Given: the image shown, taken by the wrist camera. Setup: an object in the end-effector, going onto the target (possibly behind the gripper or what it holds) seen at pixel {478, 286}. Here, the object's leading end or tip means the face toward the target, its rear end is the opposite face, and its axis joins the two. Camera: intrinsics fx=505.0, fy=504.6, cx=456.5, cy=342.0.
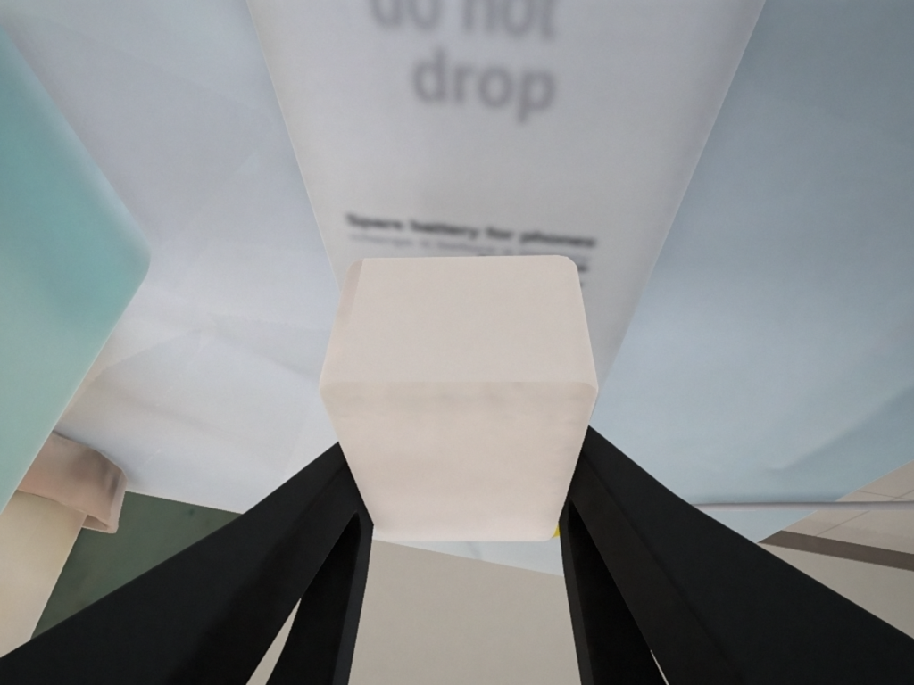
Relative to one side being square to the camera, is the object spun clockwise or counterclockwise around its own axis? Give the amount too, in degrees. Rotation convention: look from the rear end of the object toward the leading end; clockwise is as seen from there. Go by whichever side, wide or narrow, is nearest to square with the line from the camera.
counterclockwise, 3.0°
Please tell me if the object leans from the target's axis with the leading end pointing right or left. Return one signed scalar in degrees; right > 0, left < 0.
-8.2
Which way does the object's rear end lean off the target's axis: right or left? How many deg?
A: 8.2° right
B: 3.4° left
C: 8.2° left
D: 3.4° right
A
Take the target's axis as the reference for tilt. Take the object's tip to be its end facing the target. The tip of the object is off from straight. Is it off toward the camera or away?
away
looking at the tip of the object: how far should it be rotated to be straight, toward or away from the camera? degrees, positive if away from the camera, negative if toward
-4.1°
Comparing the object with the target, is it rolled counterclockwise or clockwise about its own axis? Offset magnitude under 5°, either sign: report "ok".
ok
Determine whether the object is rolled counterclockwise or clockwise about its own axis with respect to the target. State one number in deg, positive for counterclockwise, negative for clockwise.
+1.6
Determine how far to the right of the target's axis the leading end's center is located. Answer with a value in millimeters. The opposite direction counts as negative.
+0.3
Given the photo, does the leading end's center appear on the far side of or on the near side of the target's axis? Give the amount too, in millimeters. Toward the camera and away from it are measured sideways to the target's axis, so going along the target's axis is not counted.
near side, 0.5 mm
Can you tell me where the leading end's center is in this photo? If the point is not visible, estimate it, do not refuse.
[462, 366]
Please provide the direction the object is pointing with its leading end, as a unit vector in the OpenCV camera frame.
[0.03, -0.77, 0.63]
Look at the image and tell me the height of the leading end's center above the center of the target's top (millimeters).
20.0 mm
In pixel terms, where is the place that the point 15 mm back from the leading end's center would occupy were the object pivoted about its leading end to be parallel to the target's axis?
[446, 441]
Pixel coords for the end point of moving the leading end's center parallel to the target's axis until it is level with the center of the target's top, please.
[479, 285]
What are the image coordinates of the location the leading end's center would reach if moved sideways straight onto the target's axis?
[461, 367]
